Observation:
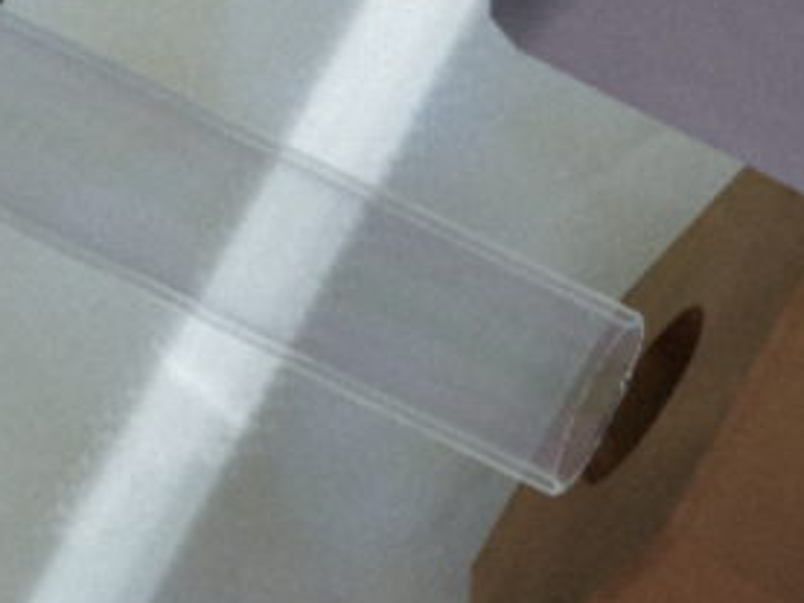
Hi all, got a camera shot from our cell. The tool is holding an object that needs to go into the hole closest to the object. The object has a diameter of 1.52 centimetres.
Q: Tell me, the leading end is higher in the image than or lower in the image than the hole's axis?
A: Lower

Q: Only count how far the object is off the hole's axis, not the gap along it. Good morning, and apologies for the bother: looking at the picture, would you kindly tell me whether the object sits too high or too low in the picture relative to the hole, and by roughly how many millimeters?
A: Too low, by 3 mm

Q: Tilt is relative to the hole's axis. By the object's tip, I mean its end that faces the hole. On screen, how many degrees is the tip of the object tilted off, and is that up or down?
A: 7°, up

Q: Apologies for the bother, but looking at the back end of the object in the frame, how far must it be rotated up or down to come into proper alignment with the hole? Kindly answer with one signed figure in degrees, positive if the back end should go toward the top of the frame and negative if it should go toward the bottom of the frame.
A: +7°

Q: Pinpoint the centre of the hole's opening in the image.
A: (642, 394)

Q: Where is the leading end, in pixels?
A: (597, 405)

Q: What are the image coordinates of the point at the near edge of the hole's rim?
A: (664, 407)

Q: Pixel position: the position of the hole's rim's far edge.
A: (622, 382)

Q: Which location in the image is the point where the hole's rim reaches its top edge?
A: (700, 305)

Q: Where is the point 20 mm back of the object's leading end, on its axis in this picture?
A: (359, 289)

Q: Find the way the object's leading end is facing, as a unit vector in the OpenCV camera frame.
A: [0.90, 0.44, 0.03]

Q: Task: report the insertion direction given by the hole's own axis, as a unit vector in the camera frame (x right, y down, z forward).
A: [0.84, 0.54, 0.06]

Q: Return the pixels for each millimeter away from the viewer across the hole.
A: 3.0

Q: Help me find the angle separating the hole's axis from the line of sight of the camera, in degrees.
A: 77 degrees

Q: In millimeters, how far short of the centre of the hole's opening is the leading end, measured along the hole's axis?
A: 3 mm

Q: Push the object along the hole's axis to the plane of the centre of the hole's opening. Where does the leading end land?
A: (628, 425)

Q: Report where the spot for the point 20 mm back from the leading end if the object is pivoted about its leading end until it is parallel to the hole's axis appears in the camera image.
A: (375, 263)
